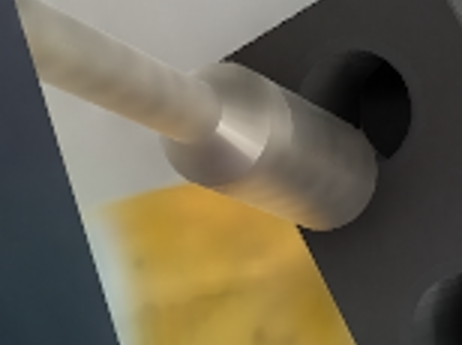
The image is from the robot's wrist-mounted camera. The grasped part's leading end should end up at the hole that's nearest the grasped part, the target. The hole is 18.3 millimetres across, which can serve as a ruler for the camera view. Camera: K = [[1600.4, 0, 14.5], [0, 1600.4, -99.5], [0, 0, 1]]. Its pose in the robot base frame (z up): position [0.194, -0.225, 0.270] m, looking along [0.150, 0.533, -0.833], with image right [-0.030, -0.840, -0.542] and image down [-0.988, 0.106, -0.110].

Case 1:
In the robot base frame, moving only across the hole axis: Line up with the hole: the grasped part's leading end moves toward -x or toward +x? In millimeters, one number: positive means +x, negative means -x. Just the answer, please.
+9
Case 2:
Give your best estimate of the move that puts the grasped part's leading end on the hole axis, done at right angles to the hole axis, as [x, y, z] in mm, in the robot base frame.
[9.4, -3.0, 0.0]
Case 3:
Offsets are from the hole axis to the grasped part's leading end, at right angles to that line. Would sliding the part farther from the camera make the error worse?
Yes
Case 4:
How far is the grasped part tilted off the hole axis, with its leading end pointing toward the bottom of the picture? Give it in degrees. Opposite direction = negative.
+12
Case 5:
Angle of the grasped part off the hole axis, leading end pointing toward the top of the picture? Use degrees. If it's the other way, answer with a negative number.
-12
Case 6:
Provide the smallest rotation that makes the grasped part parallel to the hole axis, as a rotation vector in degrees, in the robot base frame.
[1, -12, 0]
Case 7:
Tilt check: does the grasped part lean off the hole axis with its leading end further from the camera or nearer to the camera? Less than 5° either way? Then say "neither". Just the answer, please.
neither
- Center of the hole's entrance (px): [353, 109]
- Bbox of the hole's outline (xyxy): [296, 49, 411, 170]
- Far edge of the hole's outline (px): [296, 112]
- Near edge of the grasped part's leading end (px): [378, 172]
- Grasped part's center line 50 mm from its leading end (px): [161, 102]
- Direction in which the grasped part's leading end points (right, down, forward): [0.56, 0.31, 0.77]
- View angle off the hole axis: 21°
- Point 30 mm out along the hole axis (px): [272, 109]
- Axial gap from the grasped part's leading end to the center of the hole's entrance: 5 mm
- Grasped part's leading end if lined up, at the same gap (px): [340, 109]
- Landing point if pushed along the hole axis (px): [337, 173]
